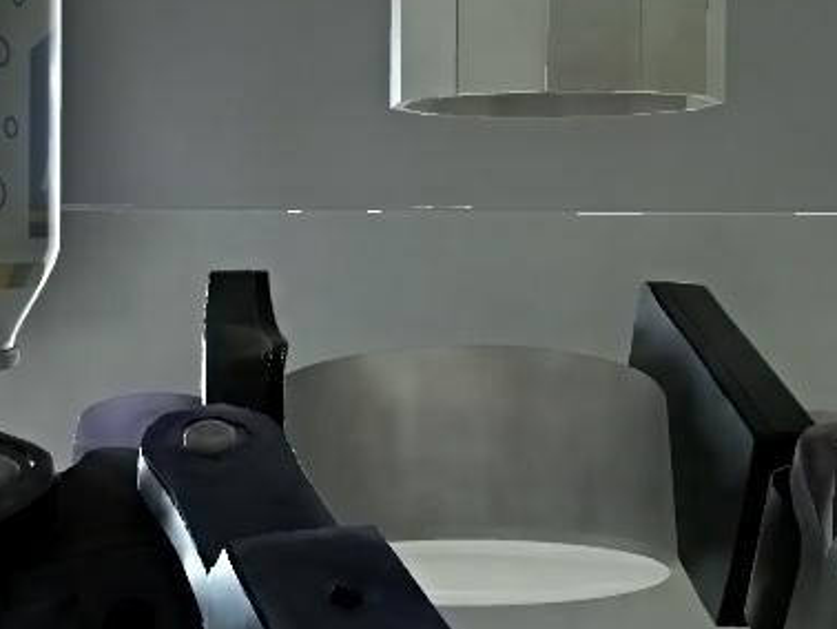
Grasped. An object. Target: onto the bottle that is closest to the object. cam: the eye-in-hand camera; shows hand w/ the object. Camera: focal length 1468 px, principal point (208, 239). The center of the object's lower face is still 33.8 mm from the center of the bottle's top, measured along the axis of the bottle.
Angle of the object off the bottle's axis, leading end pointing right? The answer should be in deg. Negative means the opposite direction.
-3
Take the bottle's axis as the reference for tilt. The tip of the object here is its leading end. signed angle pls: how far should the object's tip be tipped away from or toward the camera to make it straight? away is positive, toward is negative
-23°
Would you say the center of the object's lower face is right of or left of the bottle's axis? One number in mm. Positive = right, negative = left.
-10.5
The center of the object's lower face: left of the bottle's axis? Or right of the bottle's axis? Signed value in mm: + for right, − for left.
-10.5
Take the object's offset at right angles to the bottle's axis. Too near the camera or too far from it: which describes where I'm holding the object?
Too near the camera.
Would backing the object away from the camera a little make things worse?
No
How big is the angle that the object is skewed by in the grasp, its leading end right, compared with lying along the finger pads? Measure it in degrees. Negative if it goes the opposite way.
0
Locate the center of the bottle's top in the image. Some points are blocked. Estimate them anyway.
(552, 107)
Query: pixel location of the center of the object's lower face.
(455, 405)
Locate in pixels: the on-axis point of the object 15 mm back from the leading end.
(461, 542)
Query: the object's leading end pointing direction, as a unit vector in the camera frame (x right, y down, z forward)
[0.03, -0.93, 0.37]
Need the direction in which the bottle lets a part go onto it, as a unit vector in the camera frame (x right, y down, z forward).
[0.01, -1.00, -0.01]
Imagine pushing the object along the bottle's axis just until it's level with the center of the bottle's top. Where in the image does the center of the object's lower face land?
(459, 97)
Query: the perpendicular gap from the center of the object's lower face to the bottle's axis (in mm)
17.9 mm
